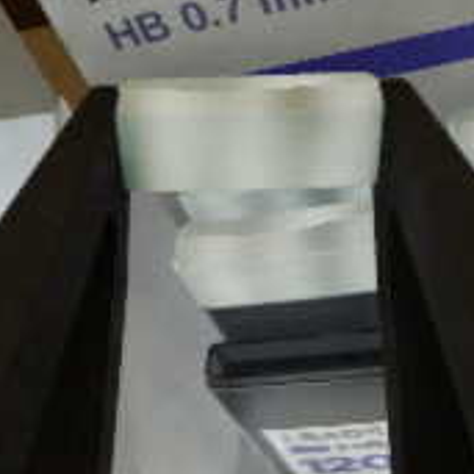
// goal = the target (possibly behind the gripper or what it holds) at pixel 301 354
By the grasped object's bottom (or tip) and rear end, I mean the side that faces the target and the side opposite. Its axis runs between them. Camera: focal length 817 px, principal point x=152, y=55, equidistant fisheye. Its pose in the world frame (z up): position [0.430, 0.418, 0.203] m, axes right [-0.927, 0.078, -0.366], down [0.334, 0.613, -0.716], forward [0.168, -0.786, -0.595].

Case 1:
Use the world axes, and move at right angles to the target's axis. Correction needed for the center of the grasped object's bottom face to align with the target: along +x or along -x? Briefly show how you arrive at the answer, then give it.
Move right ≈ -4.5 mm, along [-0.98, -0.18, 0.00]
Move to the far side ≈ -8.3 mm, along [0.18, -0.98, 0.00]
x: -4.5 × -0.98 + -8.3 × 0.18 = 2.9 mm
Answer: +x

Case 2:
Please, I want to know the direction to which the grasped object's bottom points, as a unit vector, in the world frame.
[0.29, 0.14, -0.95]

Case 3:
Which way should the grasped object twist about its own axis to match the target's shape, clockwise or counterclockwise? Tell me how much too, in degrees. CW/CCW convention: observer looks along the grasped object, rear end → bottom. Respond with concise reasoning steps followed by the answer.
Across its bottom, its midline runs from x=124, y=173 to x=376, y=166
Matched to the target, that would run from x=126, y=165 to x=377, y=174
So it's rolled about 6° counterclockwise
Answer: clockwise, 6 deg

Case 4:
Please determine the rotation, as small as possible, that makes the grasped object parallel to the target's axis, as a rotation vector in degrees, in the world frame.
[-8, 17, 0]

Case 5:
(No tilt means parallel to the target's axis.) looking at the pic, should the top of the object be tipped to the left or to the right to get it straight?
left

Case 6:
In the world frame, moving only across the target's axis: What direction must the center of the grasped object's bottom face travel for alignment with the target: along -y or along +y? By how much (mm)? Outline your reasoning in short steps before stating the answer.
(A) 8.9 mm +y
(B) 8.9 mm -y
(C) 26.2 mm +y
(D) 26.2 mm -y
Move right ≈ -4.5 mm, along [-0.98, -0.18, 0.00]
Move to the far side ≈ -8.3 mm, along [0.18, -0.98, 0.00]
y: -4.5 × -0.18 + -8.3 × -0.98 = 8.9 mm
Answer: A

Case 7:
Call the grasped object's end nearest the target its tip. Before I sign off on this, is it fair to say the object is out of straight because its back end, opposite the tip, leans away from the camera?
Yes

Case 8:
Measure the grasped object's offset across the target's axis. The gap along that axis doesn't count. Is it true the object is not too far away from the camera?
No

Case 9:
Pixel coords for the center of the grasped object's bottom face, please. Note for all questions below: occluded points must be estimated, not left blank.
x=250, y=170

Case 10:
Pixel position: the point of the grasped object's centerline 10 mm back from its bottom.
x=248, y=105

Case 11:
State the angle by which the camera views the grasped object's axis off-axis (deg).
51 deg

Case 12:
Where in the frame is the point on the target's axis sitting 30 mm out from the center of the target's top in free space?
x=245, y=244

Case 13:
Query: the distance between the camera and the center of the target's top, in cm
12.5 cm

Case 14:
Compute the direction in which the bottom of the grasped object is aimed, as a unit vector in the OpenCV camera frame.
[0.09, 0.86, 0.50]

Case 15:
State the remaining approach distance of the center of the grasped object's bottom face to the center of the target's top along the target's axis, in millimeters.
32.6 mm

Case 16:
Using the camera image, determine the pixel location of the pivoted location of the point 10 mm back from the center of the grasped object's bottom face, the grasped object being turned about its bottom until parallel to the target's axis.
x=226, y=118

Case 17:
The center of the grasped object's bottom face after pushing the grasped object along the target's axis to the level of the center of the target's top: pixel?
x=309, y=300

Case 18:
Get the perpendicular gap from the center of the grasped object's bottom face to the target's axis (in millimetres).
9.4 mm
